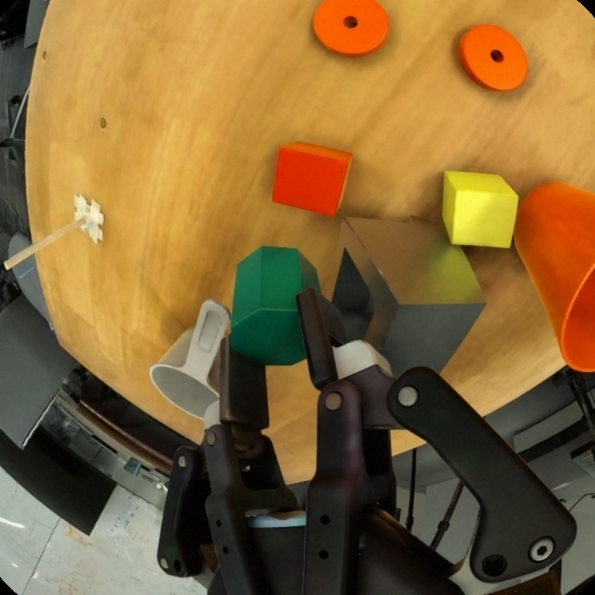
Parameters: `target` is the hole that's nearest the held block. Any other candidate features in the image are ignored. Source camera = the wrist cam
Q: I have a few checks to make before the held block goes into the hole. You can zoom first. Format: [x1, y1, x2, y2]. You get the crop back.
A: [220, 190, 460, 430]
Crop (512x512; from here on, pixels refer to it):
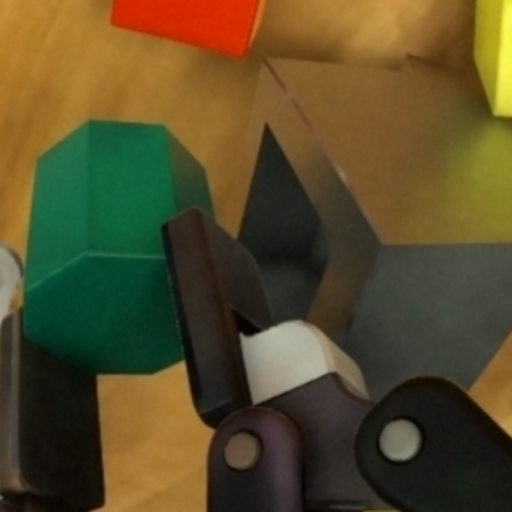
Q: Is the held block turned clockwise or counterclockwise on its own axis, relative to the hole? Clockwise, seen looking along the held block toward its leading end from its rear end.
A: Clockwise
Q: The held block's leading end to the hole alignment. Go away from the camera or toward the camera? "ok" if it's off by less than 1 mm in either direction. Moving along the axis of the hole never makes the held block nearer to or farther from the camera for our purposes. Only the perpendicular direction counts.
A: Toward
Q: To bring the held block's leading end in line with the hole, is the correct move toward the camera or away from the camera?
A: Toward
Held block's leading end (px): (209, 252)
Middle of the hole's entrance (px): (272, 254)
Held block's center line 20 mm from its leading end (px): (114, 248)
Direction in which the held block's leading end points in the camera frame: [0.98, 0.05, 0.17]
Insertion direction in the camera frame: [0.98, 0.00, 0.19]
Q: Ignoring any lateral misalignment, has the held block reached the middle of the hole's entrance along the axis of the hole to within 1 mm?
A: No
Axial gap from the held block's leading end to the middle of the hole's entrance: 13.1 mm
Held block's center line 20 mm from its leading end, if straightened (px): (114, 253)
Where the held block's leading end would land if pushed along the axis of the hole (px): (268, 251)
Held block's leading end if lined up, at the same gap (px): (212, 255)
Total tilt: 3.2°
